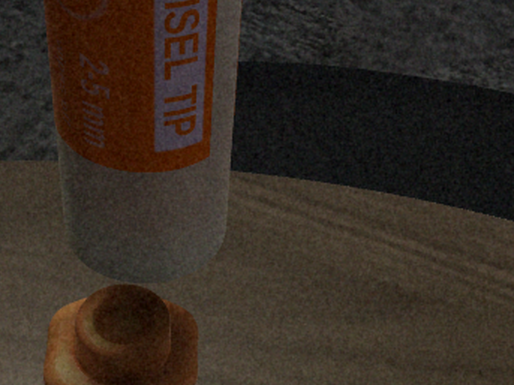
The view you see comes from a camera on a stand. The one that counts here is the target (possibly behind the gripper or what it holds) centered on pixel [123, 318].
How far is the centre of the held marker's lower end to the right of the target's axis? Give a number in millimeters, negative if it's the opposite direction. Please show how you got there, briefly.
Leading end at (146, 226), target at (123, 318)
Gap along the axis ≈ 11.2 mm
Pushed straight on, it lands at (144, 285)
Its miss has a component of 20.2 px to the right
Scale that way ≈ 8.67 px/mm
Offset = 20.2 / 8.67 = 2.3 mm
So: 2.3
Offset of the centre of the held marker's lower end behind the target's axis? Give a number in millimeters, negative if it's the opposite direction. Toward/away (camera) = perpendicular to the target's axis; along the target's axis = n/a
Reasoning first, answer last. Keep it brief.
Leading end at (146, 226), target at (123, 318)
Gap along the axis ≈ 11.2 mm
Pushed straight on, it lands at (144, 285)
Its miss has a component of 33.7 px away from the viewer
Scale that way ≈ 6.9 px/mm
Offset = 33.7 / 6.9 = 4.9 mm
So: 4.9
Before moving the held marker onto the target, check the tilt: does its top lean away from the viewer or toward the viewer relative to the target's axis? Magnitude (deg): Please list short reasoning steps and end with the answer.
If it were straight, the held marker would be seen about 39° from end-on
It's seen about 44° from end-on
Its top leans 44 - 39 = 5° away from the viewer, so its leading end points toward the viewer
So: 5° away
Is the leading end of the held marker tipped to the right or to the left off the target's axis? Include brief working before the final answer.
Leading end at (146, 226)
20 mm back along its center line: (145, 85)
If it were straight, that would be at (151, 96)
The difference has a component of 6.7 px to the left
At about 10.47 px/mm, that's 6.7 / 10.47 = 0.6 mm
Its top leans asin(0.6 / 20) = 2° that way, so its leading end points to the right
So: Right
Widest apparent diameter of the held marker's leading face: 160 px
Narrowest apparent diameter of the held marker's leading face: 112 px
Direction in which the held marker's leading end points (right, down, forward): [-0.16, 0.70, 0.70]
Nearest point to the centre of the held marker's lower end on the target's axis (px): (124, 260)
